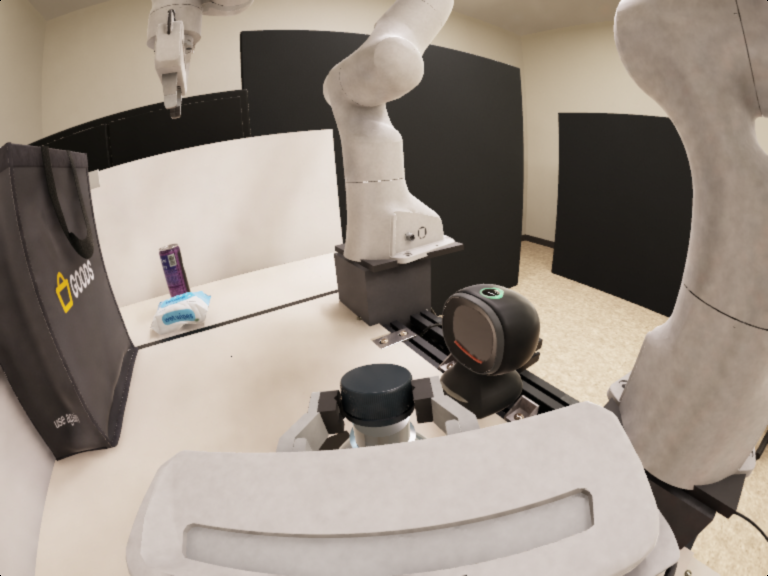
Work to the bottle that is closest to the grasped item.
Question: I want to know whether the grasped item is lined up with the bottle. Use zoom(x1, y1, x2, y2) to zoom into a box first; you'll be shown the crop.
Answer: zoom(350, 360, 460, 470)
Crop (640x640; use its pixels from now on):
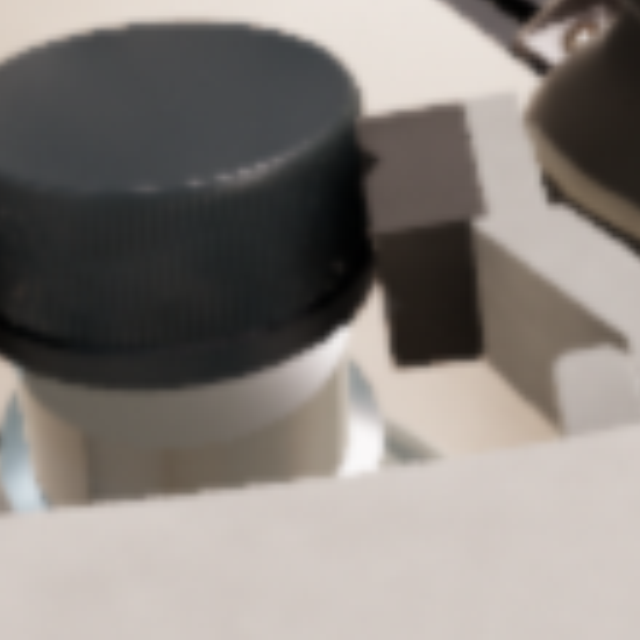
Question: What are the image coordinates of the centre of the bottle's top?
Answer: (177, 322)
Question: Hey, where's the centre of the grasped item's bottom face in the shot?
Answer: (168, 277)
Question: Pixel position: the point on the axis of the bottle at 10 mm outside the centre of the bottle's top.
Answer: (170, 247)
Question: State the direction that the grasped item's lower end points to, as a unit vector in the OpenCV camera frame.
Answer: [0.09, 0.98, 0.16]
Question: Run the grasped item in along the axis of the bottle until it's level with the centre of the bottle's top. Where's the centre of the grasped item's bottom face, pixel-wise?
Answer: (173, 325)
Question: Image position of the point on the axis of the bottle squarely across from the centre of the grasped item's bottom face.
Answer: (172, 275)
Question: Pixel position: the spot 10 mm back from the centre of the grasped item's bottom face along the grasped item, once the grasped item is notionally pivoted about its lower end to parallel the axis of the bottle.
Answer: (161, 199)
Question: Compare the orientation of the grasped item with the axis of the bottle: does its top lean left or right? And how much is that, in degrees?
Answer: 1 deg left
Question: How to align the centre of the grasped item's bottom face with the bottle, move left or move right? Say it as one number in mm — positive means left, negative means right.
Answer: -0.4
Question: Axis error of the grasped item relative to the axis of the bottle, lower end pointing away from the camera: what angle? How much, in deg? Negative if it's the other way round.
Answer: -14
